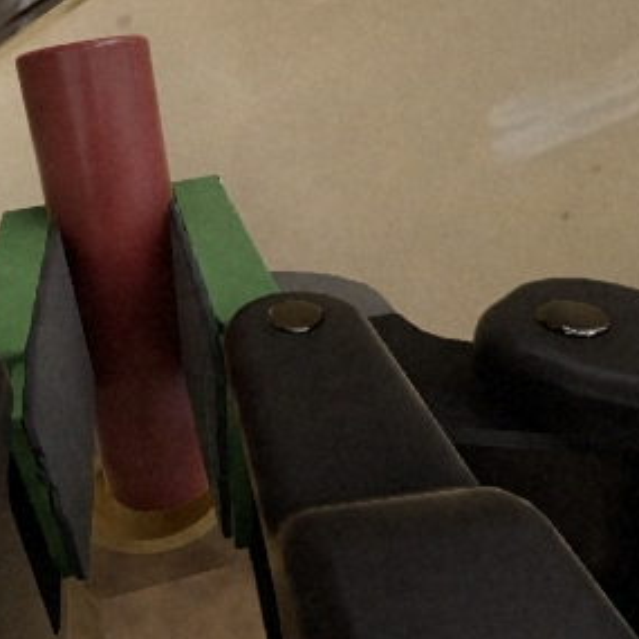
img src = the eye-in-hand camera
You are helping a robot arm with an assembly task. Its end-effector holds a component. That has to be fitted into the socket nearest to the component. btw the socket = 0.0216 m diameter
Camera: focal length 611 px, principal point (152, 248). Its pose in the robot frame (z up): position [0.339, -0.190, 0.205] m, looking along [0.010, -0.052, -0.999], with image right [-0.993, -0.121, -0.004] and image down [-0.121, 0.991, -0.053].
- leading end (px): (160, 476)
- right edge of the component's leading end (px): (214, 465)
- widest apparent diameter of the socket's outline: 137 px
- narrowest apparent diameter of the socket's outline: 93 px
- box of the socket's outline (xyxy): [85, 443, 220, 540]
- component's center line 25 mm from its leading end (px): (134, 333)
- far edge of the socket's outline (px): (145, 445)
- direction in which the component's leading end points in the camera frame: [0.16, 0.95, 0.27]
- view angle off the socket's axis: 50°
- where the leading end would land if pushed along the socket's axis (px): (162, 486)
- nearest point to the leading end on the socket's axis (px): (150, 477)
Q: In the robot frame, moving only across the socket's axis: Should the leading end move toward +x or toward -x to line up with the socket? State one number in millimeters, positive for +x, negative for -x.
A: 1.6
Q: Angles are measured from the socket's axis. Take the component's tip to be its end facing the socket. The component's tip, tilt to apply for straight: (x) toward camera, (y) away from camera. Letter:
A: y
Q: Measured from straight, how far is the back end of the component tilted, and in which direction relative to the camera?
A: 3°, away from the camera
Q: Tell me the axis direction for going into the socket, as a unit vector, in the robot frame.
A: [-0.26, 0.89, -0.37]
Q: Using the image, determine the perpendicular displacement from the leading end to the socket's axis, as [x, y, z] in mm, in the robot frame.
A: [1.6, 0.4, -0.2]
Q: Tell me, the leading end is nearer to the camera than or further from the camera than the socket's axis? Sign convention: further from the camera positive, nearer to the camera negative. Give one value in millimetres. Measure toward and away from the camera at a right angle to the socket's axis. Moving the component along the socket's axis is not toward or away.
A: -0.3
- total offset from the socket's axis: 1.6 mm
